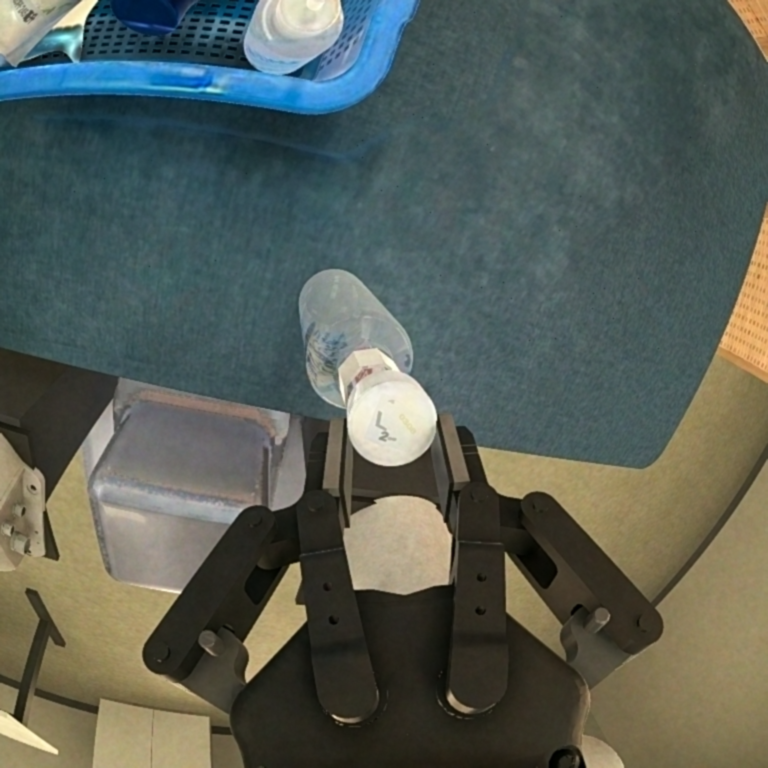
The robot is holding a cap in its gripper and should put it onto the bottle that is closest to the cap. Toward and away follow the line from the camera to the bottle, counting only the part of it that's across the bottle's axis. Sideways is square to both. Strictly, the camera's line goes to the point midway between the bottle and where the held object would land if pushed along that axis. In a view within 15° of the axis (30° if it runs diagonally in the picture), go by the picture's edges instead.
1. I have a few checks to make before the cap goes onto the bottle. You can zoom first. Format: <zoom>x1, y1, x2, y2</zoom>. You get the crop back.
<zoom>310, 370, 440, 500</zoom>
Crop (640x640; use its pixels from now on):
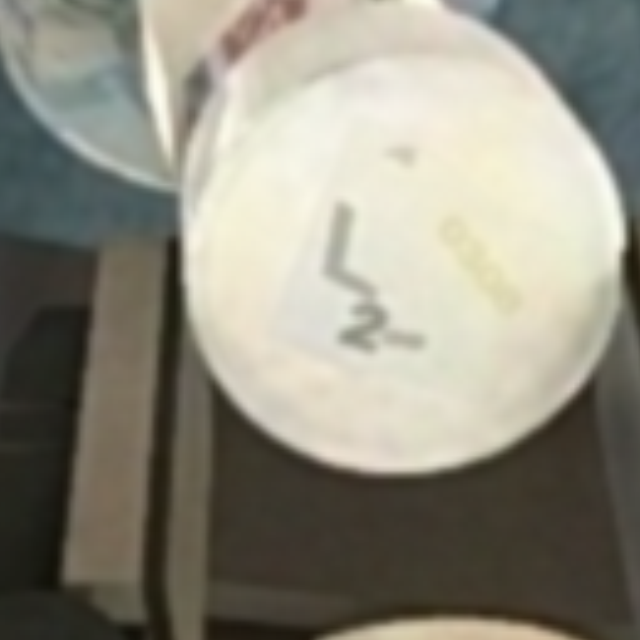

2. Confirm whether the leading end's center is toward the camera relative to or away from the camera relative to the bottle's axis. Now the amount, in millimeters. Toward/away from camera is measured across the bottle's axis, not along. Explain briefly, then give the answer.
Leading end at (378, 190), bottle at (320, 111)
Gap along the axis ≈ 8.2 mm
Pushed straight on, it lands at (357, 143)
Its miss has a component of 44.6 px away from the camera
Scale that way ≈ 9.92 px/mm
Offset = 44.6 / 9.92 = 4.5 mm
So: 4.5 mm away

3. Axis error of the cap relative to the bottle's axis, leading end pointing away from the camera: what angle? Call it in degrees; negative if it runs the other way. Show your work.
If it were straight, the cap would be seen about 33° from end-on
It's seen about 18° from end-on
Its tail end leans 33 - 18 = 15° toward the camera, so its leading end points away from the camera
So: 15

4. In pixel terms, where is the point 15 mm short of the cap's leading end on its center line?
(400, 248)

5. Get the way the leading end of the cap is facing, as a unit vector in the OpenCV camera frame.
[-0.10, -0.24, 0.97]

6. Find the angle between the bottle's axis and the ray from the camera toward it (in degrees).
30

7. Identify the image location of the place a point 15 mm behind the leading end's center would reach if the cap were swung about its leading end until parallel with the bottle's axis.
(423, 286)

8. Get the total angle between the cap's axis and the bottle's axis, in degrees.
15
